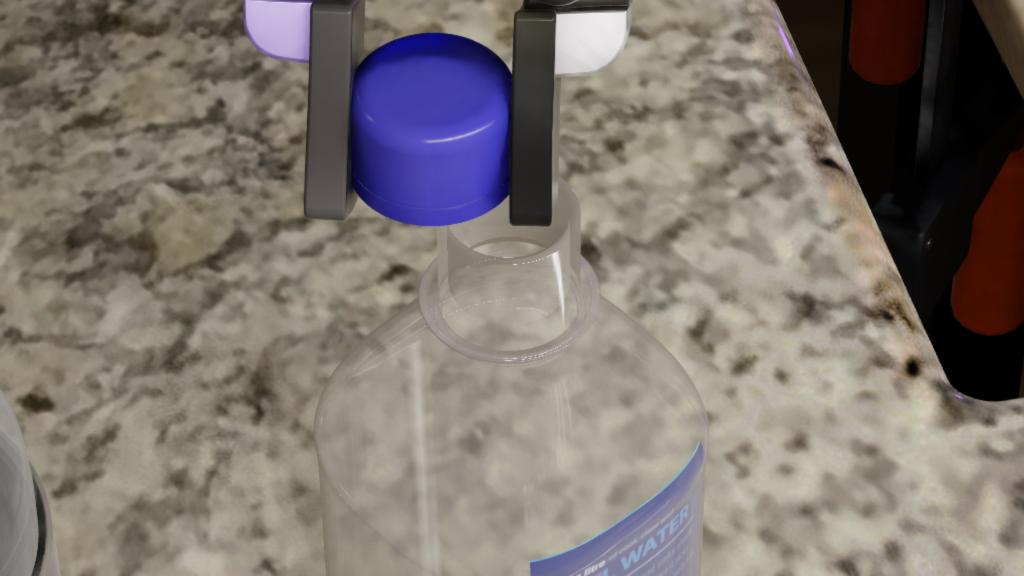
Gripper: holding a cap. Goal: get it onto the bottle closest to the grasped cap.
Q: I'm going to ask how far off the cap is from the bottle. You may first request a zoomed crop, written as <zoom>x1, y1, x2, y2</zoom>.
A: <zoom>240, 0, 670, 430</zoom>
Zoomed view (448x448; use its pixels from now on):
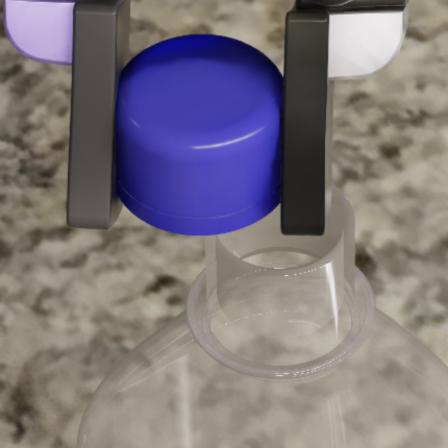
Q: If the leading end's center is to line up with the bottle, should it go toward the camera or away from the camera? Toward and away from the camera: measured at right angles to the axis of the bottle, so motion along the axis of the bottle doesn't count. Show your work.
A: Leading end at (202, 172), bottle at (279, 221)
Gap along the axis ≈ 9.8 mm
Pushed straight on, it lands at (204, 214)
Its miss has a component of 9.4 px away from the camera
Scale that way ≈ 4.25 px/mm
Offset = 9.4 / 4.25 = 2.2 mm
Answer: toward
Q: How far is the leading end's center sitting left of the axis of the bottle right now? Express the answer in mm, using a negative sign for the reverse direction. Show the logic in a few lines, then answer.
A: Leading end at (202, 172), bottle at (279, 221)
Gap along the axis ≈ 9.8 mm
Pushed straight on, it lands at (204, 214)
Its miss has a component of 75.4 px left
Scale that way ≈ 5.98 px/mm
Offset = 75.4 / 5.98 = 12.6 mm
Answer: 12.6
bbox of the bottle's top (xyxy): [204, 168, 355, 276]
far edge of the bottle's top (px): (277, 168)
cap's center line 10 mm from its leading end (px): (200, 129)
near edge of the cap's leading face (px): (203, 237)
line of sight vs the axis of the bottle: 45°
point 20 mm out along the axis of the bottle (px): (278, 135)
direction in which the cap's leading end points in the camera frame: [0.01, 0.69, 0.73]
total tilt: 0°
